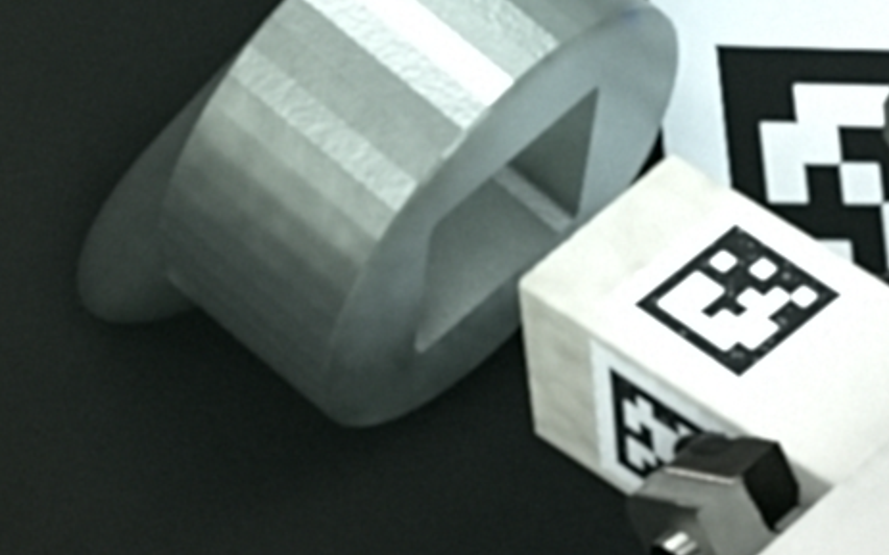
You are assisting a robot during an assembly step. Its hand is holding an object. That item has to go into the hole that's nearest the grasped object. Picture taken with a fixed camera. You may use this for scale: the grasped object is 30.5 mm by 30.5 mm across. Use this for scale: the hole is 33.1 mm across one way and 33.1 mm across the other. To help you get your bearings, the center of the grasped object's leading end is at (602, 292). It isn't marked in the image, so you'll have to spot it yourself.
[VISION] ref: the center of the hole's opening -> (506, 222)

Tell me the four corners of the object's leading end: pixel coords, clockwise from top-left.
(514, 280), (671, 149), (685, 303), (532, 433)

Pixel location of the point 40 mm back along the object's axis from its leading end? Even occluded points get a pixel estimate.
(829, 438)

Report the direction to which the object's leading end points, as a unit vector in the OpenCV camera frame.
[-0.73, -0.45, 0.51]

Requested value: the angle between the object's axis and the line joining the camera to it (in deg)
60°

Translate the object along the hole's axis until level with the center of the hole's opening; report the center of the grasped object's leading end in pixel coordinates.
(498, 206)

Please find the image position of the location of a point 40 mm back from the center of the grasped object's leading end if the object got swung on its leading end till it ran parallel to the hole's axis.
(828, 479)

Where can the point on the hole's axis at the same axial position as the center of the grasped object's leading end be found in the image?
(609, 307)

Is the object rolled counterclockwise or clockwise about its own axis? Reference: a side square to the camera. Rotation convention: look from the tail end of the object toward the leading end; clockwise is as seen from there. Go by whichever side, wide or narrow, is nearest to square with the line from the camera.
clockwise

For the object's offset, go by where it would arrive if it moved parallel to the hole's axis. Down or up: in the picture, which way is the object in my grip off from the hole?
up

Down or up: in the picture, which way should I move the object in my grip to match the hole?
down

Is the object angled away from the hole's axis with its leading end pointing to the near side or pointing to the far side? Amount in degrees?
far side, 12°

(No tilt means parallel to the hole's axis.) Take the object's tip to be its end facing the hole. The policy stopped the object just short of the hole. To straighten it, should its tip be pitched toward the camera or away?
Its tip should be pitched toward the camera.

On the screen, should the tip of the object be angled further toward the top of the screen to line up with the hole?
Yes

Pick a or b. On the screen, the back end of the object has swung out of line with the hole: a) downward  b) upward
b

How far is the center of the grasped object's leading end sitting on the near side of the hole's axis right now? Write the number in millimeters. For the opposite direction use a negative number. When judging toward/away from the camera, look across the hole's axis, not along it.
6.6

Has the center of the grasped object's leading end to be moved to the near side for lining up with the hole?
no
